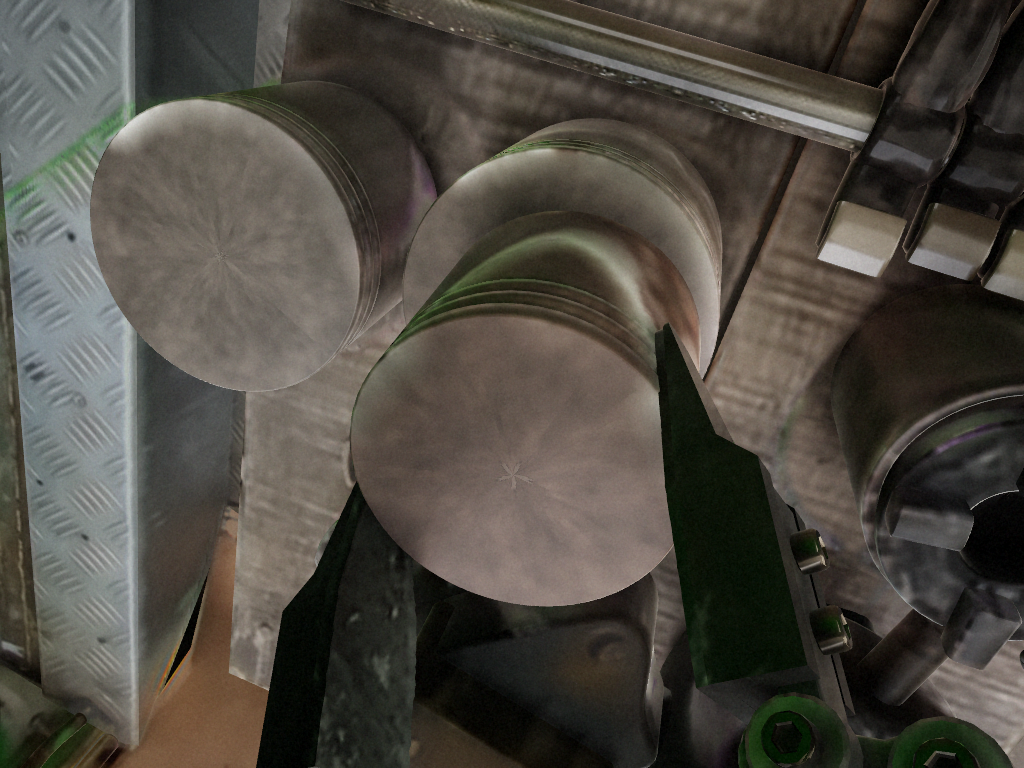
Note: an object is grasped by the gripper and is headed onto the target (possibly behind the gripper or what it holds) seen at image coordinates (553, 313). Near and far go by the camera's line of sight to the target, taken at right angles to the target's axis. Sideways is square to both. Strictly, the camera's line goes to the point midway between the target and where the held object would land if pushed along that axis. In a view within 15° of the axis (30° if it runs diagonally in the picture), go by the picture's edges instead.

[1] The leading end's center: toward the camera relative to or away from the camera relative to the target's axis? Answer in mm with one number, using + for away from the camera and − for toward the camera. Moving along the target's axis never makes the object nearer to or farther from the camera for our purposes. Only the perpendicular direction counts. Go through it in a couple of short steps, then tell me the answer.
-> Leading end at (566, 338), target at (553, 313)
Gap along the axis ≈ 20.4 mm
Pushed straight on, it lands at (582, 308)
Its miss has a component of 18.8 px toward the camera
Scale that way ≈ 3.93 px/mm
Offset = 18.8 / 3.93 = 4.8 mm
=> -4.8

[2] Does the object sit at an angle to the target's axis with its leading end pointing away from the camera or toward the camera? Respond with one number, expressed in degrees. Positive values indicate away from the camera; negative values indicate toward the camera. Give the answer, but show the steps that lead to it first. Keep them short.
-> If it were straight, the object would be seen about 23° from end-on
It's seen about 27° from end-on
Its tail end leans 27 - 23 = 4° away from the camera, so its leading end points toward the camera
=> -4

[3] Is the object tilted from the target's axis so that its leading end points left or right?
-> left

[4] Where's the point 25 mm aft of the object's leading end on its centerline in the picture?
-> (544, 394)

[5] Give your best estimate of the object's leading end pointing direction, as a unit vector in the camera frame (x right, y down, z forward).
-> [0.22, -0.47, 0.85]

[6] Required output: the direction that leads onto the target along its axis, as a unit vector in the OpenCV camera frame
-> [0.24, -0.40, 0.89]

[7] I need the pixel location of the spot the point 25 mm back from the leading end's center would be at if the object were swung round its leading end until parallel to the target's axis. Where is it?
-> (542, 384)
